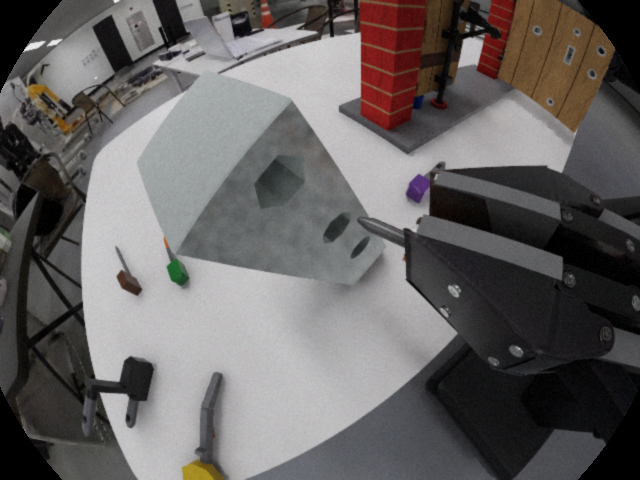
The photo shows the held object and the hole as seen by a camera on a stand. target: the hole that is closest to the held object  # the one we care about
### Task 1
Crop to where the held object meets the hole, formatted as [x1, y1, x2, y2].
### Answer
[290, 130, 440, 280]
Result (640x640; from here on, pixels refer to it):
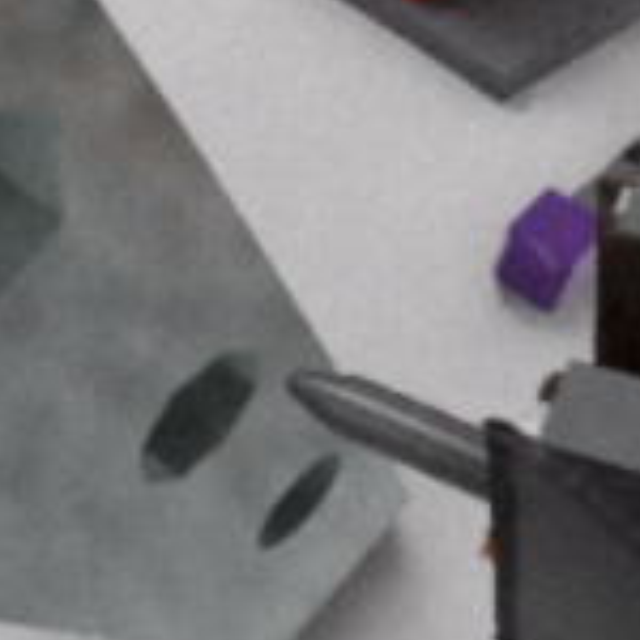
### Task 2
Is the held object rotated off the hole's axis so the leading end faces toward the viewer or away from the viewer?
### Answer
toward
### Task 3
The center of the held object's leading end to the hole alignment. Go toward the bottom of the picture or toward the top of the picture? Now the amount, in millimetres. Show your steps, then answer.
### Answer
Leading end at [289, 380], hole at [201, 418]
Gap along the axis ≈ 4.2 mm
Pushed straight in, it lands at [251, 350]
Its miss has a component of 85.0 px toward the top of the picture
Scale that way ≈ 12.31 px/mm
Offset = 85.0 / 12.31 = 6.9 mm
Answer: 6.9 mm down
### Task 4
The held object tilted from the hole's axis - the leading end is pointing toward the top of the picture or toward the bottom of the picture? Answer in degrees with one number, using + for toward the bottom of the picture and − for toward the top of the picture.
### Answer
15
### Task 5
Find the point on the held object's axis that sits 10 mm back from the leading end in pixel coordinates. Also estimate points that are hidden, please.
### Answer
[405, 430]
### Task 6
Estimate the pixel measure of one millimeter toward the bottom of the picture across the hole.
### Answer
12.2
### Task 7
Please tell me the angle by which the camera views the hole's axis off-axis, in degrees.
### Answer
67
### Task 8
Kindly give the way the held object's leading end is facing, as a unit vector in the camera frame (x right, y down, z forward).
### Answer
[-0.86, -0.41, 0.31]
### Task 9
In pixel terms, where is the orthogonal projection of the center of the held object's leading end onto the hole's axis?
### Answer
[237, 449]
